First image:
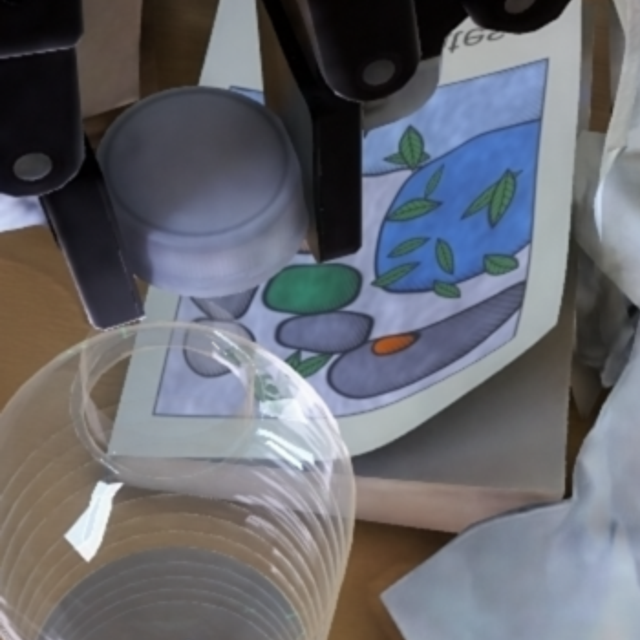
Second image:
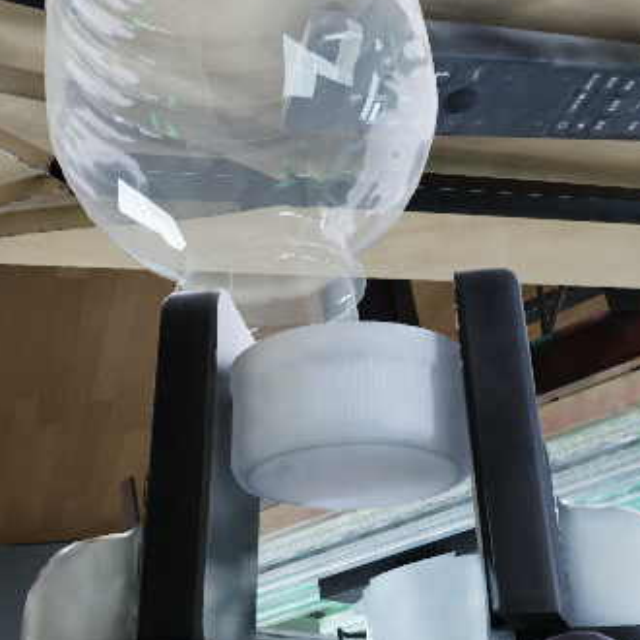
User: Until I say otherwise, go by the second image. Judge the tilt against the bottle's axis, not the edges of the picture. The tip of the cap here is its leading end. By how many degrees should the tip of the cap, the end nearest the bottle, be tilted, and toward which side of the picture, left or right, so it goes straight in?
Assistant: 7° to the left
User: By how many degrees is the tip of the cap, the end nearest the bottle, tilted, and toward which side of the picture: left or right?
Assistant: 7° to the right
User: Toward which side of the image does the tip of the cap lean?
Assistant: Right
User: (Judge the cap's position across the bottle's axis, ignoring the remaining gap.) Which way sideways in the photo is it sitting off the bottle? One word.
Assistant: right
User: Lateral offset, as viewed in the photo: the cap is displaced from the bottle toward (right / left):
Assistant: Right
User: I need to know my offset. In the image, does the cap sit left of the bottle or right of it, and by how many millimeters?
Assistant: Right of it, 8.9 mm
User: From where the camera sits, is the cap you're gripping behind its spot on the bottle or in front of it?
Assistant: In front
